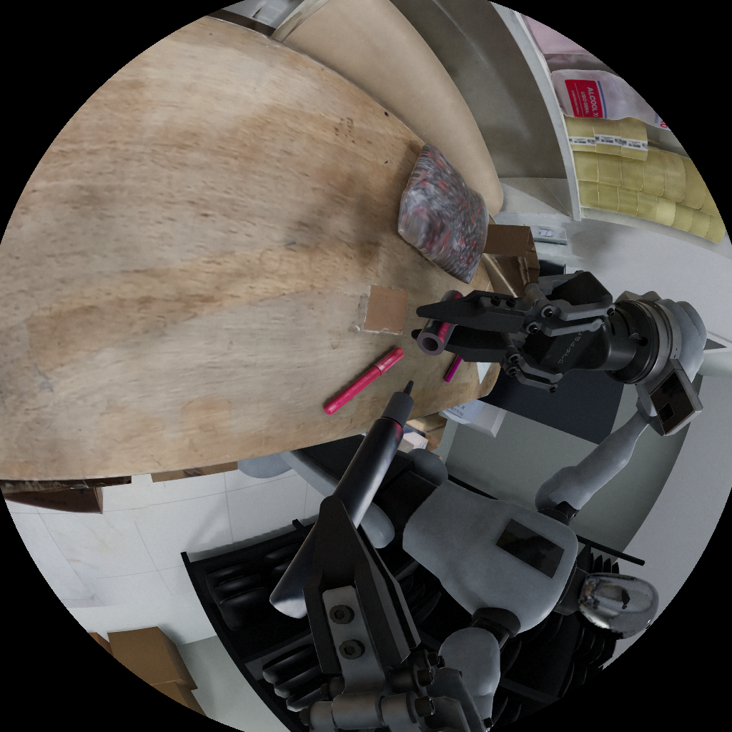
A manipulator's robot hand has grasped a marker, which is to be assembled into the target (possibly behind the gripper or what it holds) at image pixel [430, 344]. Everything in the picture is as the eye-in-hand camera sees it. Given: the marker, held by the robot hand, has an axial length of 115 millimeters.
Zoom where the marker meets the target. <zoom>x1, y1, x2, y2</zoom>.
<zoom>350, 320, 480, 450</zoom>
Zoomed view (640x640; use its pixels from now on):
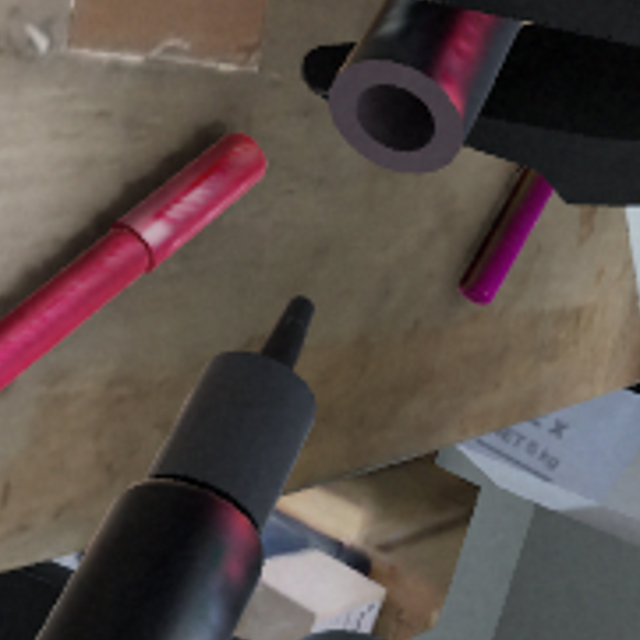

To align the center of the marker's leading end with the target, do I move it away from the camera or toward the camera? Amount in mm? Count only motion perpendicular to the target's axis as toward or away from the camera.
Toward, 9.0 mm

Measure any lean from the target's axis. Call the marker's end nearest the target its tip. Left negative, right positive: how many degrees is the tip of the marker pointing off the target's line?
-3°

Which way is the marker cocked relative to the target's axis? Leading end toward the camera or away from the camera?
Away

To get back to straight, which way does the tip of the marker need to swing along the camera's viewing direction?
Toward the camera
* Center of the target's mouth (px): (395, 118)
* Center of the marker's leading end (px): (302, 304)
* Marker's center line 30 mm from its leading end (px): (186, 538)
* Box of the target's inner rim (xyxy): [355, 84, 434, 152]
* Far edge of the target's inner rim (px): (380, 144)
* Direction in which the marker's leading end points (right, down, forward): [0.44, -0.65, 0.62]
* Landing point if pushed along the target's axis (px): (376, 174)
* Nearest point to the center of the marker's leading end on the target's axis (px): (320, 250)
